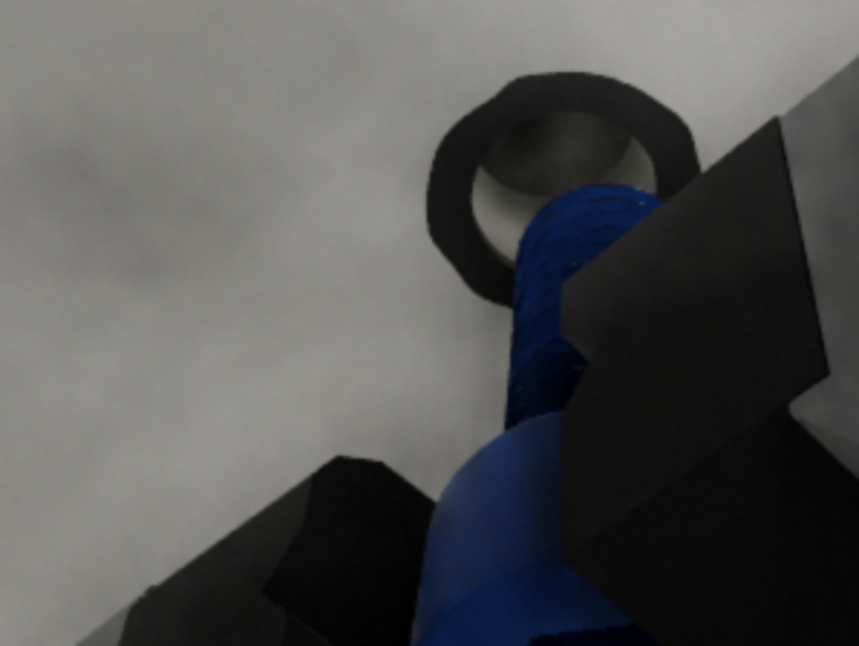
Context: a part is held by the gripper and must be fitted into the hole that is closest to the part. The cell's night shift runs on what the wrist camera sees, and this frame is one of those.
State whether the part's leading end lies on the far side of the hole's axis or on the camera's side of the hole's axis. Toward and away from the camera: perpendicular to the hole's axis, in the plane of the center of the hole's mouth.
Far side
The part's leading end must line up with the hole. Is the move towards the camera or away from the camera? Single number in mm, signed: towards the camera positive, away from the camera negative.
1.8
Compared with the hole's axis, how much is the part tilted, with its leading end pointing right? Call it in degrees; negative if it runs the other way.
7.3
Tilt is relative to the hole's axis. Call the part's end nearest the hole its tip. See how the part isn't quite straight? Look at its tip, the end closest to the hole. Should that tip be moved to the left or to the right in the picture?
Left
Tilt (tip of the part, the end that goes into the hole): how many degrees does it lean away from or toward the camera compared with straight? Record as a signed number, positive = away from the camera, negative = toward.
-3.4°
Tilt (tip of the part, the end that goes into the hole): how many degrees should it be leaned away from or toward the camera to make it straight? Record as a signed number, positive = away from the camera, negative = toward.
3.4°
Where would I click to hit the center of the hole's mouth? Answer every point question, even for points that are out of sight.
(566, 198)
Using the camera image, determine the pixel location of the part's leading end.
(606, 256)
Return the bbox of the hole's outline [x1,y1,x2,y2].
[472, 111, 657, 281]
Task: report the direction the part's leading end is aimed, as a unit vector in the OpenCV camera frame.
[-0.04, -0.50, 0.86]
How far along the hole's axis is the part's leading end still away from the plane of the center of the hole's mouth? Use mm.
3.3 mm
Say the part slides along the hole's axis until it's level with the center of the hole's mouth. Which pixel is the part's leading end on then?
(599, 226)
